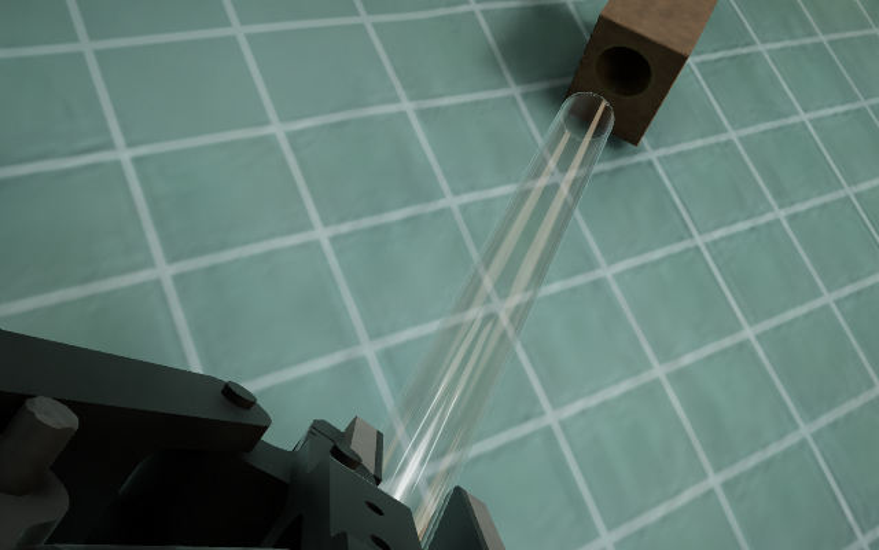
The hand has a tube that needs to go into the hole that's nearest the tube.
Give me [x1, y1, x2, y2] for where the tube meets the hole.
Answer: [420, 0, 750, 330]
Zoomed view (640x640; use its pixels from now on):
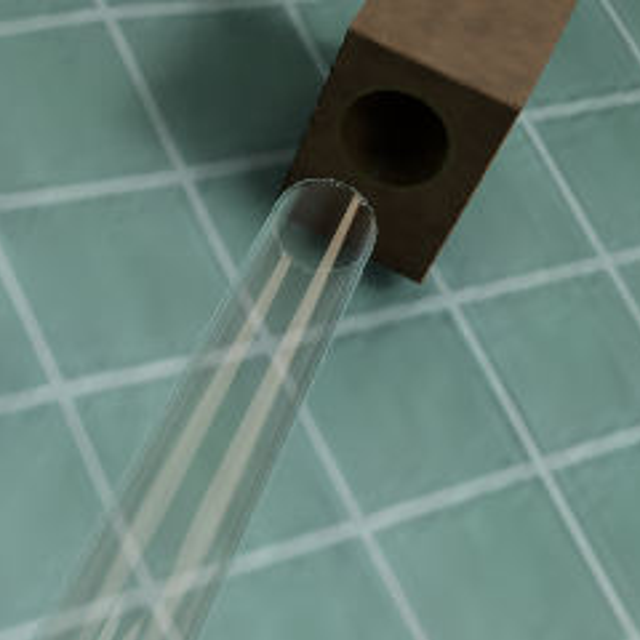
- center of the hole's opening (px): [393, 139]
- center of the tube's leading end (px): [323, 226]
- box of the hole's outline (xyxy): [340, 90, 448, 186]
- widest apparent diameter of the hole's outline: 113 px
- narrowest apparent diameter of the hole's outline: 92 px
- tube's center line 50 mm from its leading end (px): [252, 369]
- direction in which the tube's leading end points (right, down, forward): [0.37, -0.61, 0.70]
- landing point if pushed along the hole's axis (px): [350, 181]

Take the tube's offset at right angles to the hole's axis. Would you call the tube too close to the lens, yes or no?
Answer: No

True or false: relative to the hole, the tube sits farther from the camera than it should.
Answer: True

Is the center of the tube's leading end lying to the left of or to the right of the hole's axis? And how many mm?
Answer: left, 3.1 mm

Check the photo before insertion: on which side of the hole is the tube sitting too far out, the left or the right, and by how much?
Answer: The left, 3.1 mm

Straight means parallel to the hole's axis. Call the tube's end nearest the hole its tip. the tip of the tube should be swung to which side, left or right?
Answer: right

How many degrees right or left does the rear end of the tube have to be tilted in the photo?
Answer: 2° left.

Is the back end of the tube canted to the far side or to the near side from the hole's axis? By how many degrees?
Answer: near side, 13°

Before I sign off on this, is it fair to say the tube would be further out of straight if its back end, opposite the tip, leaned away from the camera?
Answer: No
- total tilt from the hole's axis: 13°
